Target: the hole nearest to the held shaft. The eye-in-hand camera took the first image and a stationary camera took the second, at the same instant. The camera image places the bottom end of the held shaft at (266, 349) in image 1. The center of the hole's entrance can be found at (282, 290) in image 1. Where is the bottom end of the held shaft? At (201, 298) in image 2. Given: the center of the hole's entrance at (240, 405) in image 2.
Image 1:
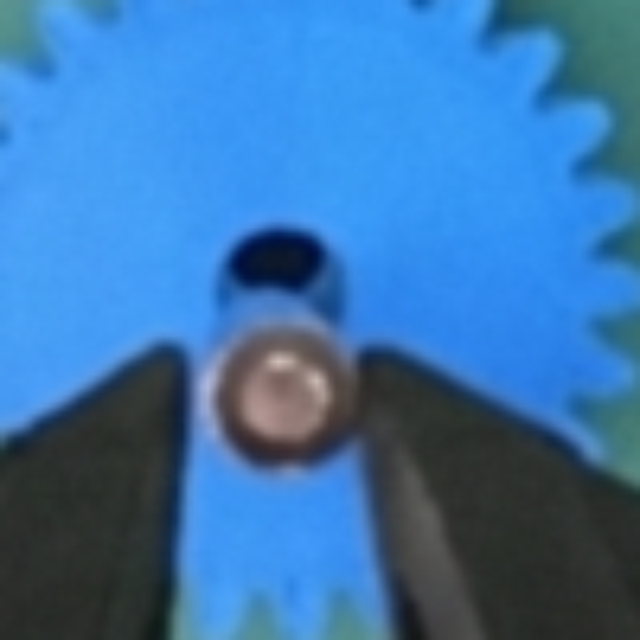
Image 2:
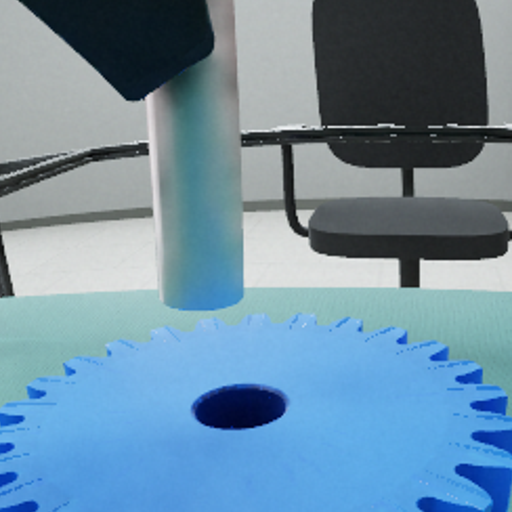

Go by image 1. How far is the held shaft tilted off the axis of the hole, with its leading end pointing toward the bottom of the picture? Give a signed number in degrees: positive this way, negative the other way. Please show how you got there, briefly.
Leading end at (266, 349)
50 mm back along its center line: (283, 399)
If it were straight, that would be at (274, 451)
The difference has a component of 51.8 px toward the top of the picture
At about 13.13 px/mm, that's 51.8 / 13.13 = 3.9 mm
Its tail end leans asin(3.9 / 50) = 4° that way, so its leading end points toward the bottom of the picture
=> 4
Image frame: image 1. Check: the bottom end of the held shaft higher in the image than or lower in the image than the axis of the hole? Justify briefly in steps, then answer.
Leading end at (266, 349), hole at (282, 290)
Gap along the axis ≈ 16.4 mm
Pushed straight in, it lands at (264, 325)
Its miss has a component of 35.1 px toward the bottom of the picture
Scale that way ≈ 9.1 px/mm
Offset = 35.1 / 9.1 = 3.9 mm
=> lower
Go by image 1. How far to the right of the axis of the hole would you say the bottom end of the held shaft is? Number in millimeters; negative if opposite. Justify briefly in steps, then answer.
Leading end at (266, 349), hole at (282, 290)
Gap along the axis ≈ 16.4 mm
Pushed straight in, it lands at (264, 325)
Its miss has a component of 18.0 px to the left
Scale that way ≈ 9.2 px/mm
Offset = 18.0 / 9.2 = 2.0 mm
=> -2.0
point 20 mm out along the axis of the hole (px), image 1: (286, 315)
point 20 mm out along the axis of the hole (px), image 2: (226, 274)
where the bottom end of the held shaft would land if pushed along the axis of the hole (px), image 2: (214, 401)
